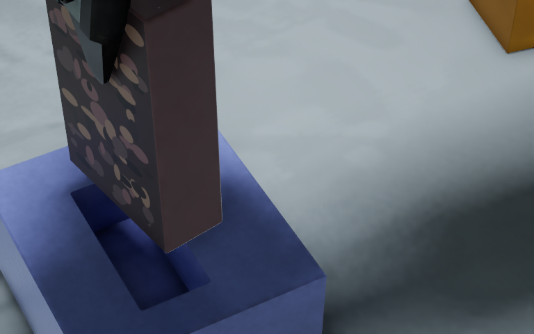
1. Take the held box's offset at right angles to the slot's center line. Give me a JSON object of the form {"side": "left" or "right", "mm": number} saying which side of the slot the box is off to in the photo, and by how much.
{"side": "right", "mm": 3.1}
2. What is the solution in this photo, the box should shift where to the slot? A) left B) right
A
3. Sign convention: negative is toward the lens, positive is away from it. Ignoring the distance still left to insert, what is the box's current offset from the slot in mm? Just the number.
-3.5
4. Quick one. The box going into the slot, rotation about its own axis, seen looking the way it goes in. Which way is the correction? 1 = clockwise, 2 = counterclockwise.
1
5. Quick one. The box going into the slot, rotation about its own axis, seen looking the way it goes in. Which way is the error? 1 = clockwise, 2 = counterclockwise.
2
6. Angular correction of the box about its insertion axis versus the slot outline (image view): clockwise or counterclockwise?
clockwise
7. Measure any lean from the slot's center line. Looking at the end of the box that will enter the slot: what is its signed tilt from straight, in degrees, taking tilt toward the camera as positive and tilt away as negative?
3°
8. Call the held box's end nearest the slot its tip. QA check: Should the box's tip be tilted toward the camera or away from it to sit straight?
The tip should be tilted 3° away from the camera.
